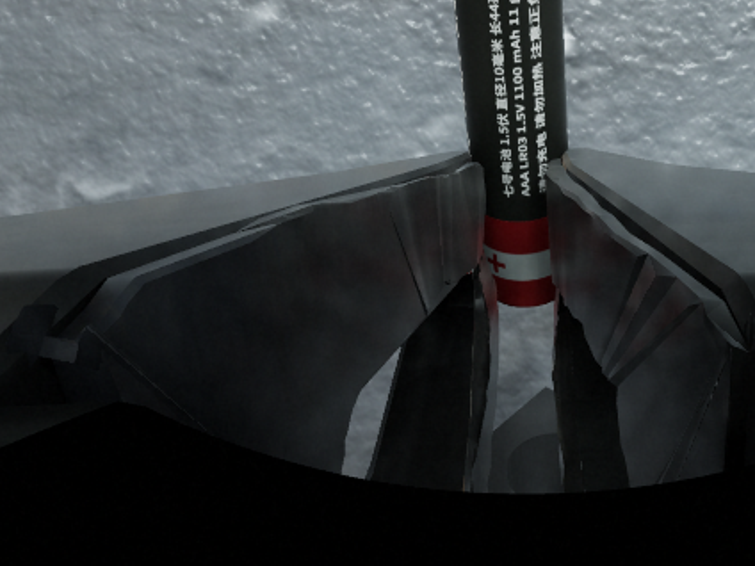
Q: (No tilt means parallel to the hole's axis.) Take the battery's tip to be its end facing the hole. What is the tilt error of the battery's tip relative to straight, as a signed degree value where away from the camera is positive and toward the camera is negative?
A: +7°
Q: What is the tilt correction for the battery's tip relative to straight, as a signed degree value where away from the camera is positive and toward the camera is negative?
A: -7°
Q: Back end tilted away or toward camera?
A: toward
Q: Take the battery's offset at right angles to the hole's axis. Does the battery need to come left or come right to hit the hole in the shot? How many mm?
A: Right, 1.8 mm
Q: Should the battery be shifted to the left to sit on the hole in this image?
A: No
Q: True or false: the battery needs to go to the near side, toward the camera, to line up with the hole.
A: False
